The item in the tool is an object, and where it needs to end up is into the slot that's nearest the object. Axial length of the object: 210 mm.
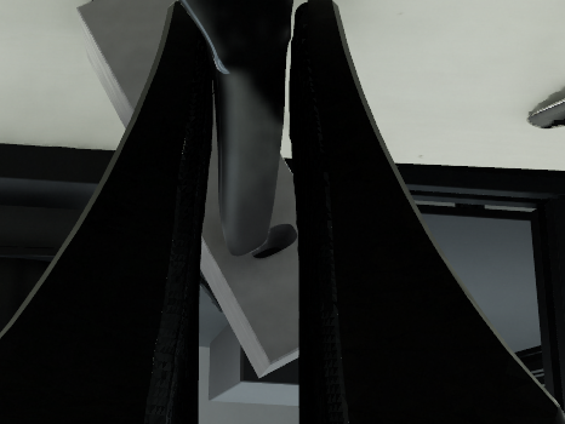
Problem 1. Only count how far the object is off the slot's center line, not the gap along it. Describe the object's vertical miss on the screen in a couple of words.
Too far down

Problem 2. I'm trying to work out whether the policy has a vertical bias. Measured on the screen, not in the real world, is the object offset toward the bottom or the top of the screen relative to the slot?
Bottom

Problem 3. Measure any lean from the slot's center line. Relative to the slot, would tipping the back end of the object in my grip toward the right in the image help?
Yes

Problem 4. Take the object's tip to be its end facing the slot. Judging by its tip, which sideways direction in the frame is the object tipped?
Right

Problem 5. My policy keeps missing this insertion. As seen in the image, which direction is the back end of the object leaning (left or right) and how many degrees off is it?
Left, 4 degrees

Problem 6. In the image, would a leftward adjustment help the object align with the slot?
No
